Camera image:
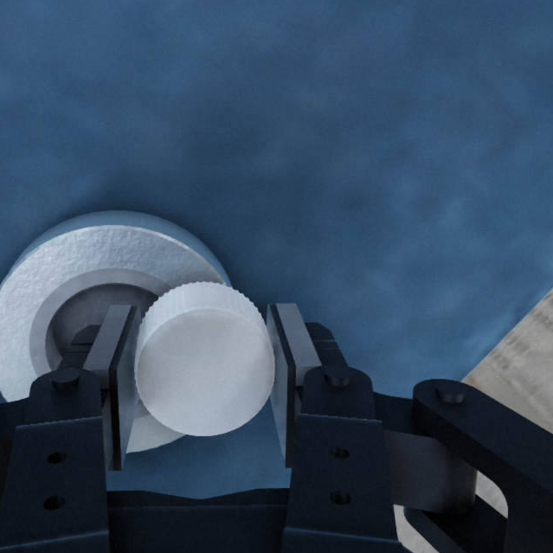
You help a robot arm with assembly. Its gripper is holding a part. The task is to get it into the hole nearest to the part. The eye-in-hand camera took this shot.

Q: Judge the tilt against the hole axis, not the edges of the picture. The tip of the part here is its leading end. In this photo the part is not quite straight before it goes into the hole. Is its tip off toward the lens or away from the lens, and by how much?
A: Away from the lens, 6°
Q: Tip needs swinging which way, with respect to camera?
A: Toward the camera.
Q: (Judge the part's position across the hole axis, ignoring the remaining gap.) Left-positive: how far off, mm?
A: -21.8 mm
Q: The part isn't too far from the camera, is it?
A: No, it isn't.
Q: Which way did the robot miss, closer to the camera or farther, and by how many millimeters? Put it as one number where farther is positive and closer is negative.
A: -5.3 mm
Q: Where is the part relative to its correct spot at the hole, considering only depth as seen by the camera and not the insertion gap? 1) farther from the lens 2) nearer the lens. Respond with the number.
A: 2
